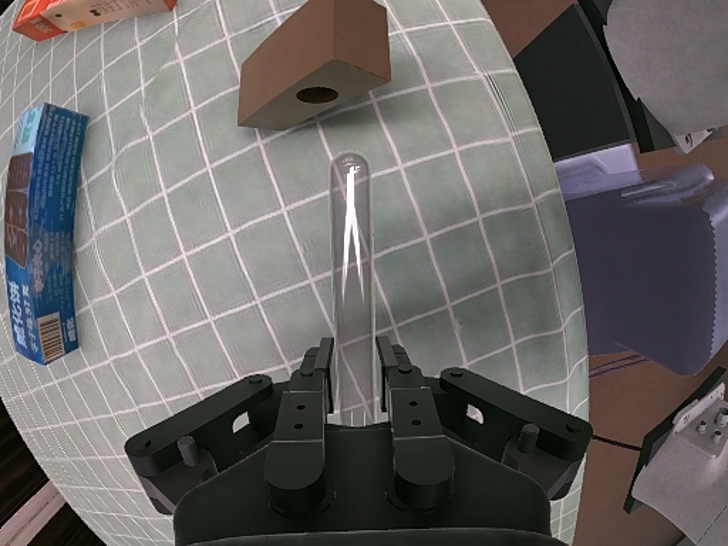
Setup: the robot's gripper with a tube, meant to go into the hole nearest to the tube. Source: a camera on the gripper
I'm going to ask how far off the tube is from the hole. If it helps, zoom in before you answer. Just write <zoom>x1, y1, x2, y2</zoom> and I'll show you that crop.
<zoom>210, 30, 470, 290</zoom>
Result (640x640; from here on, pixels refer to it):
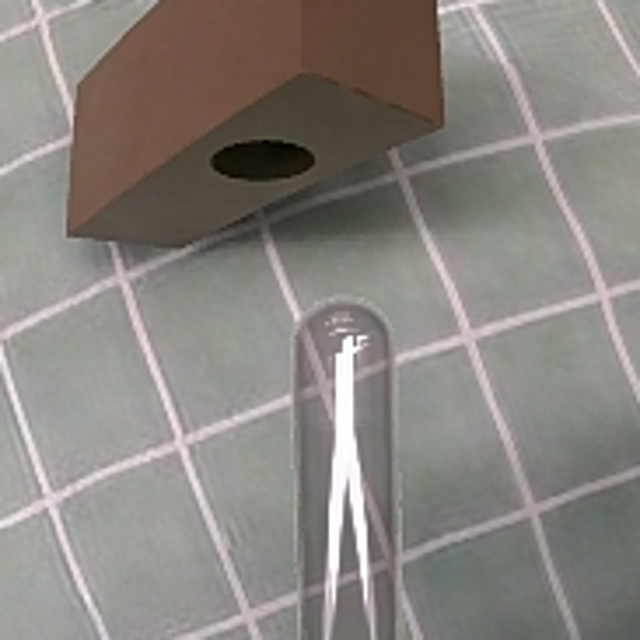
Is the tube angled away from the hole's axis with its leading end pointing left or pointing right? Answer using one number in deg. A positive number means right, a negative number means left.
0.0
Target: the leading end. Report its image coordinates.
(342, 297)
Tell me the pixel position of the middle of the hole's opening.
(262, 161)
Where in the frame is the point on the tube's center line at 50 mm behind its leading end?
(349, 566)
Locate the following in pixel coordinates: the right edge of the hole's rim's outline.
(315, 160)
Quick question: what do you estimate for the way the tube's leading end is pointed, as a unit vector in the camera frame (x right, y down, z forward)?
[-0.02, -0.99, -0.15]
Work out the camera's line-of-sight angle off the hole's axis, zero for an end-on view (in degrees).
66.2°
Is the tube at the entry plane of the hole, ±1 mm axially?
No
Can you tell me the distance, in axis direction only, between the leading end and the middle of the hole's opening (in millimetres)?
28.3 mm
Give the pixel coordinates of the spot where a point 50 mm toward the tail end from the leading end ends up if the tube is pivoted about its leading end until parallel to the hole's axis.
(349, 566)
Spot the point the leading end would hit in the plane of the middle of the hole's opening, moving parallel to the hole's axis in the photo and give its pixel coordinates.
(339, 159)
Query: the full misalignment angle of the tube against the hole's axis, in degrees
0.0°
